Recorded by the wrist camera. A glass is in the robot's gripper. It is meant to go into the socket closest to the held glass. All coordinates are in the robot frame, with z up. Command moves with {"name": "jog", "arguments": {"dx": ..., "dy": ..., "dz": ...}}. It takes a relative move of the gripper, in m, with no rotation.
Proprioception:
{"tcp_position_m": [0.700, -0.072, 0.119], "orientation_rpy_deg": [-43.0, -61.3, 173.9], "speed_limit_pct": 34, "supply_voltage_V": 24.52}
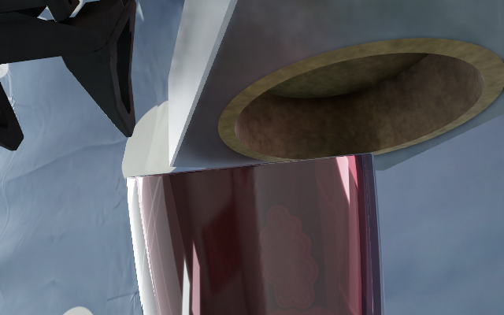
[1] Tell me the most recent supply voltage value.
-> 24.52 V
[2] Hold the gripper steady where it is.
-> {"name": "jog", "arguments": {"dx": 0.000, "dy": 0.000, "dz": 0.000}}
